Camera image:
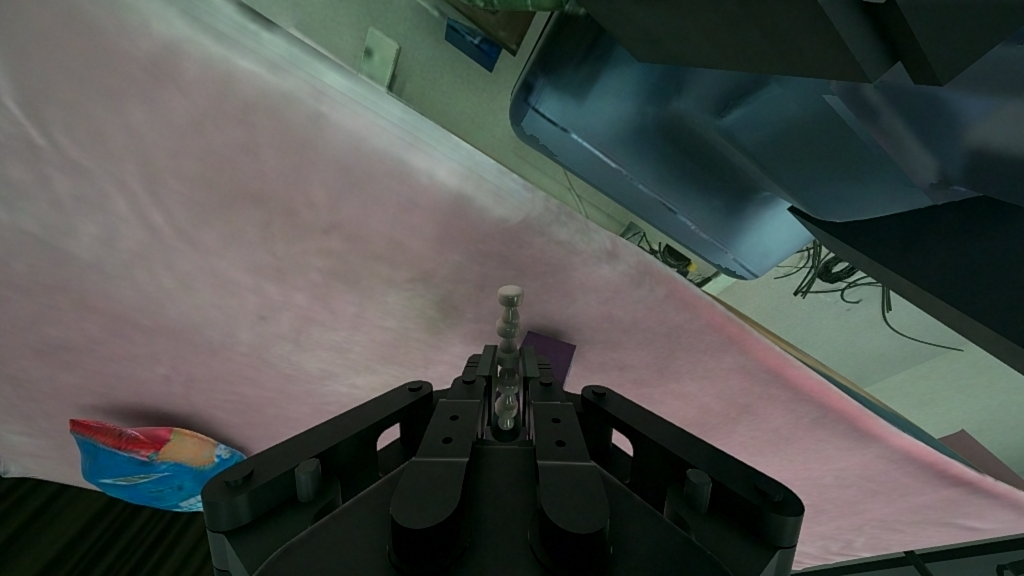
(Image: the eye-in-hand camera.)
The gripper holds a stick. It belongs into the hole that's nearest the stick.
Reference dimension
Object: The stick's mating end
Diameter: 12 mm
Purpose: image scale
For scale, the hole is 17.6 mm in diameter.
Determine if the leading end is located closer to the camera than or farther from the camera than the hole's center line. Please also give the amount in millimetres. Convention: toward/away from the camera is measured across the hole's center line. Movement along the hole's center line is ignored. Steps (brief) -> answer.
Leading end at [506, 424], hole at [505, 427]
Gap along the axis ≈ 3.2 mm
Pushed straight in, it lands at [506, 427]
Its miss has a component of 0.4 px closer to the camera
Scale that way ≈ 1.75 px/mm
Offset = 0.4 / 1.75 = 0.2 mm
Answer: closer, 0.2 mm
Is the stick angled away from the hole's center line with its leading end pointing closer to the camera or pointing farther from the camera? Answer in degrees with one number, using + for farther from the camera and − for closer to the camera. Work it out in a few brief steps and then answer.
If it were straight, the stick would be seen about 27° from end-on
It's seen about 42° from end-on
Its rear end leans 42 - 27 = 15° farther from the camera, so its leading end points closer to the camera
Answer: -15
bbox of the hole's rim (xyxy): [489, 412, 521, 443]
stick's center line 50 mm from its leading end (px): [507, 349]
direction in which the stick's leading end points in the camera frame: [-0.02, 0.92, 0.40]
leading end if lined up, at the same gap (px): [505, 424]
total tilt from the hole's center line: 14 degrees
